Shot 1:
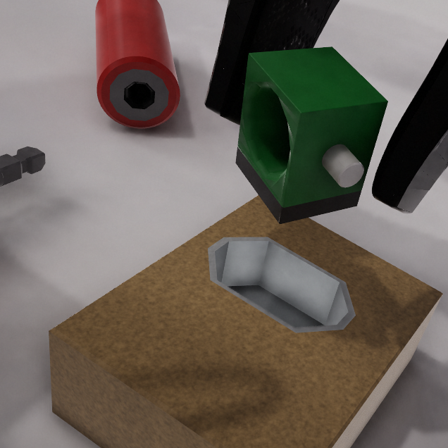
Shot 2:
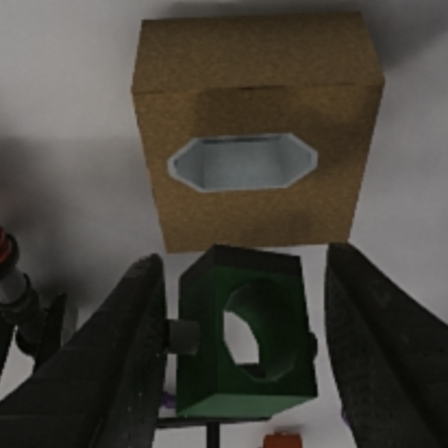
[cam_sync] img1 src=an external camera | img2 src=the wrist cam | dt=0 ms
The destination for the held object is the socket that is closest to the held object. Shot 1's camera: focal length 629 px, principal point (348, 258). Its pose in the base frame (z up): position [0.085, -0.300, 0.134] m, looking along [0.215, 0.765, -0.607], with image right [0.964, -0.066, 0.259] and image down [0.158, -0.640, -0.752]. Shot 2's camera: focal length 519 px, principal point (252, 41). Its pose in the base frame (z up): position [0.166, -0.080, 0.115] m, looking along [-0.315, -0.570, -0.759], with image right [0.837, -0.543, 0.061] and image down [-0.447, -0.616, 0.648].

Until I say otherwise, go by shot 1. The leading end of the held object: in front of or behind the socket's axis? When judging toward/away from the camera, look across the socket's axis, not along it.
behind
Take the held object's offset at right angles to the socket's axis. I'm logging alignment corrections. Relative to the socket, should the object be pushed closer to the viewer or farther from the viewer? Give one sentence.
It should be pushed closer to the viewer.
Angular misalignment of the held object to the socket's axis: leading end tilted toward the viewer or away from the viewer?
away
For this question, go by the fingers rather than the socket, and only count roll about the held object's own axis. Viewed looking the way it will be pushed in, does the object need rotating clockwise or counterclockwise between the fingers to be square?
counterclockwise
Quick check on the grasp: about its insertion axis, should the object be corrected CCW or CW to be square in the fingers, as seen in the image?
CCW
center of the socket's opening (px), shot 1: (280, 281)
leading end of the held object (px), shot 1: (295, 185)
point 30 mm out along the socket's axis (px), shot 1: (306, 183)
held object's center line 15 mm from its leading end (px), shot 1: (307, 129)
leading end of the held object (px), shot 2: (238, 265)
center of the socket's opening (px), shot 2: (243, 164)
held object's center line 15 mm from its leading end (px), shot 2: (242, 336)
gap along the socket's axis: 28 mm
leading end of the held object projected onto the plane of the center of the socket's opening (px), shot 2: (234, 164)
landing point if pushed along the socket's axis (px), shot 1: (272, 277)
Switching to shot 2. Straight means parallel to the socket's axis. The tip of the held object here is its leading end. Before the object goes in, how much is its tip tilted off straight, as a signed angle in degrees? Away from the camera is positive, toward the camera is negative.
-5°
